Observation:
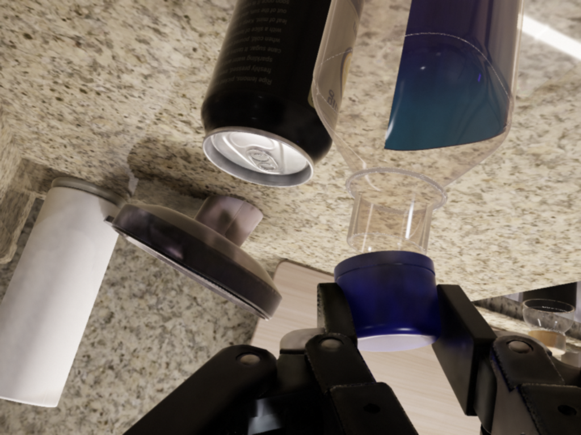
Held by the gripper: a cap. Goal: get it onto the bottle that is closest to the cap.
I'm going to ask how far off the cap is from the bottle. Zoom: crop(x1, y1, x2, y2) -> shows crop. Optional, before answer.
crop(320, 200, 500, 380)
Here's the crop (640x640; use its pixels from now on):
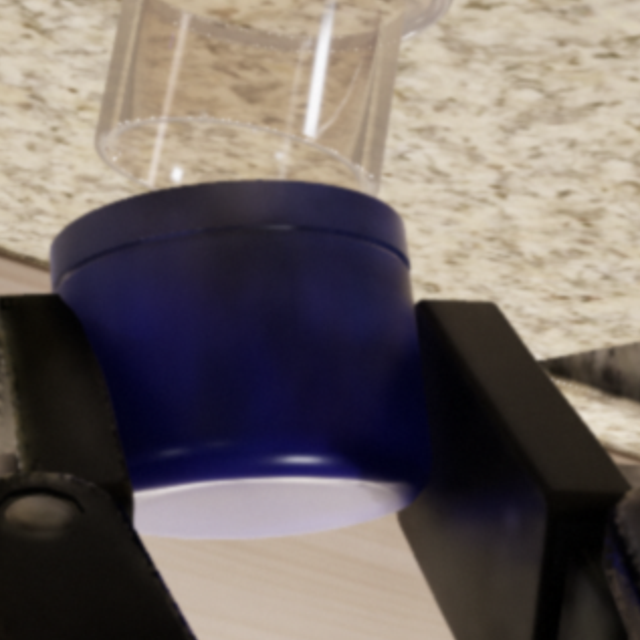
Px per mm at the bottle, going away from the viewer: 3.7

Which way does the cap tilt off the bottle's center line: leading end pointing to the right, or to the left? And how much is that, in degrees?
Left, 14.3°

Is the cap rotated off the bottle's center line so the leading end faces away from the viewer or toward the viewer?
Away

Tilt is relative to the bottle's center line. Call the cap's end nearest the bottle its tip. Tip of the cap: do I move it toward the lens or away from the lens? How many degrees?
Toward the lens, 2.9°
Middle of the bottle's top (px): [234, 168]

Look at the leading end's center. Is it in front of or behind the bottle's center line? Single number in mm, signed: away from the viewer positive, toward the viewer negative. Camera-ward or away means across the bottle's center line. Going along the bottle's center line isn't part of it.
-0.2
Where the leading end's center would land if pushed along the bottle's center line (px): [237, 168]
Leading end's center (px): [224, 241]
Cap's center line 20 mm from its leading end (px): [246, 469]
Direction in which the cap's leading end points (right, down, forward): [-0.02, -0.91, 0.42]
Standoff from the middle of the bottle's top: 6.9 mm
